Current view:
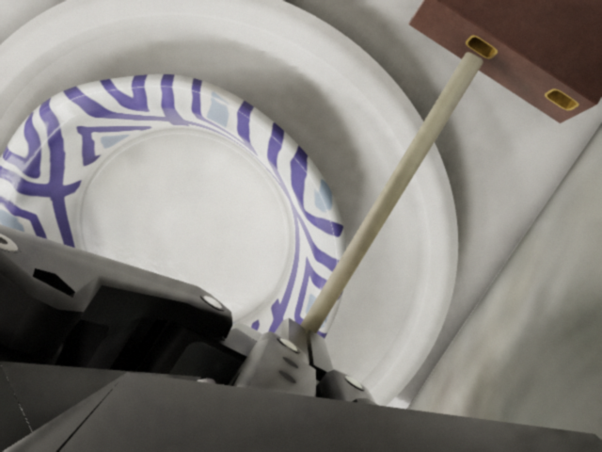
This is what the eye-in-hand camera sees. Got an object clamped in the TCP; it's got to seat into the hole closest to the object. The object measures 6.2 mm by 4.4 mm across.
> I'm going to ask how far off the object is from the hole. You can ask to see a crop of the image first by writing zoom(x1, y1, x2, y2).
zoom(410, 30, 510, 130)
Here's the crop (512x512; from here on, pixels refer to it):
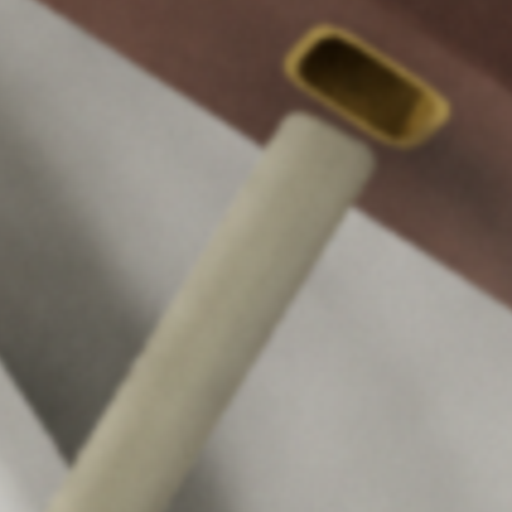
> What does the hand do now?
Turn the object 8.1 deg clockwise, as seen from its rear end. Then slide it straight in.
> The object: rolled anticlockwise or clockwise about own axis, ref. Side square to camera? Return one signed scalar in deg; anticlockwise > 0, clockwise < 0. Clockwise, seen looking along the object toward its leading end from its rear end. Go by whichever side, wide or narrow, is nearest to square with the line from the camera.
0.2
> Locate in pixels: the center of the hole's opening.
(365, 88)
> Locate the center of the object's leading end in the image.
(329, 143)
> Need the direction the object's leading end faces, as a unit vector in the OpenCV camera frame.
[0.53, -0.83, 0.15]
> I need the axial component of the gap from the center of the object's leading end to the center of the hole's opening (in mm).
4 mm
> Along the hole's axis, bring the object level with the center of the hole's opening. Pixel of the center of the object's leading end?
(364, 85)
